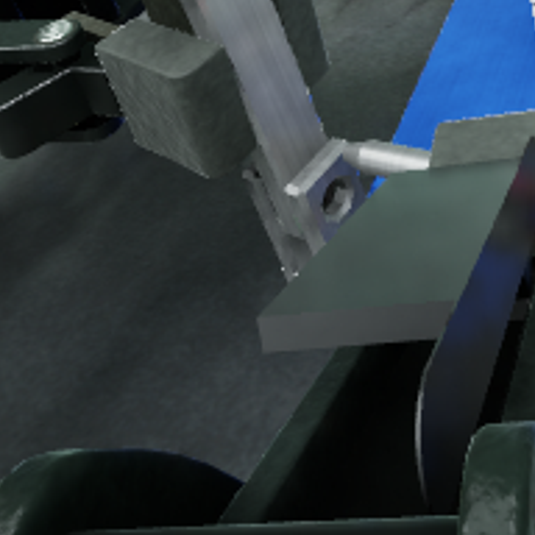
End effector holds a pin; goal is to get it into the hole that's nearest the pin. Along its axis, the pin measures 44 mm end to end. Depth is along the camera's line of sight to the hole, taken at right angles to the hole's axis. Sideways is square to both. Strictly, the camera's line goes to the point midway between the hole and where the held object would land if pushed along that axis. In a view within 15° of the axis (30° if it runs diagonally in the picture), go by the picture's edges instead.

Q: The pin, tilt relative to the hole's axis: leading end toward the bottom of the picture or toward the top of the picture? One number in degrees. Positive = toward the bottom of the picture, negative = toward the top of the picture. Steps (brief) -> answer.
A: Leading end at (346, 152)
10 mm back along its center line: (400, 163)
If it were straight, that would be at (399, 168)
The difference has a component of 5.1 px toward the top of the picture
At about 7.2 px/mm, that's 5.1 / 7.2 = 0.7 mm
Its tail end leans asin(0.7 / 10) = 4° that way, so its leading end points toward the bottom of the picture
=> +4
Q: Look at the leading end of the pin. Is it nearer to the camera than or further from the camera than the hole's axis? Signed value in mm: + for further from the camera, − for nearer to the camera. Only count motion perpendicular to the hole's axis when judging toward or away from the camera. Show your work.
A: Leading end at (346, 152), hole at (337, 198)
Gap along the axis ≈ 2.0 mm
Pushed straight in, it lands at (337, 149)
Its miss has a component of 16.9 px nearer to the camera
Scale that way ≈ 4.09 px/mm
Offset = 16.9 / 4.09 = 4.1 mm
=> -4.1
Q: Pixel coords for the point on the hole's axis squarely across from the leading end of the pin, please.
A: (347, 201)
